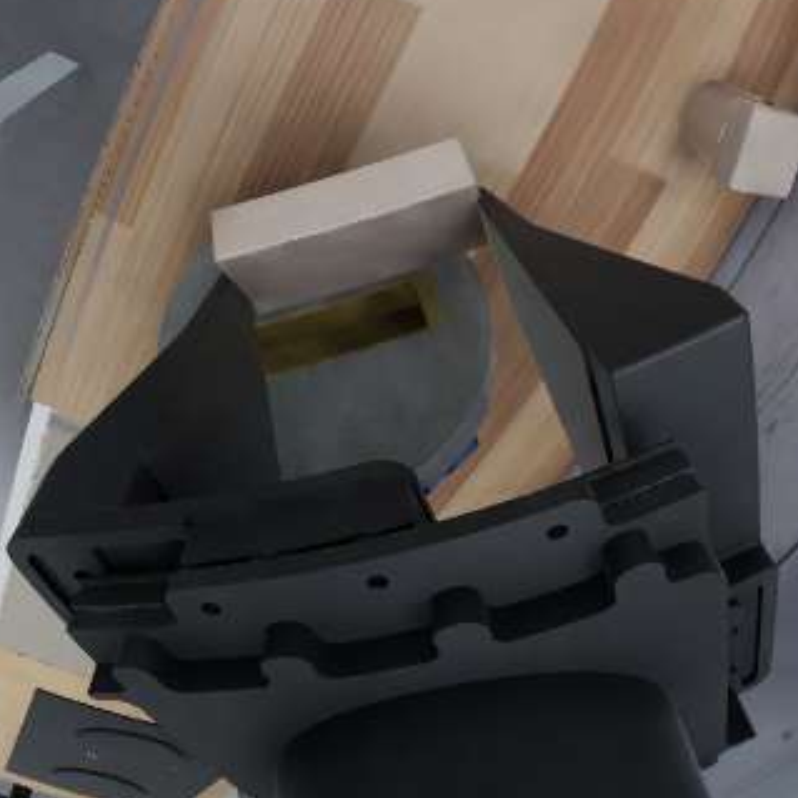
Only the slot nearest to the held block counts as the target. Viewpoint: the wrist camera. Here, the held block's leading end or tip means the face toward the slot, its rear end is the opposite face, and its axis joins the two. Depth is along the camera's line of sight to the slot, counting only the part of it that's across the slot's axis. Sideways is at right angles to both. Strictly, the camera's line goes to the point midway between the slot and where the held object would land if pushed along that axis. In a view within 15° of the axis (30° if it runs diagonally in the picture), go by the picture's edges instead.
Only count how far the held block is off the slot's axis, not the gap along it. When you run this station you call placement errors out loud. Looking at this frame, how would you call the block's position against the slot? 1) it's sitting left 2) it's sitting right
2
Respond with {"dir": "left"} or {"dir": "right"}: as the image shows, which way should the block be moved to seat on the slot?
{"dir": "left"}
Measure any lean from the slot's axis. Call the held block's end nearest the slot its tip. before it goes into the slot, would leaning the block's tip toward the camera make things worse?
yes
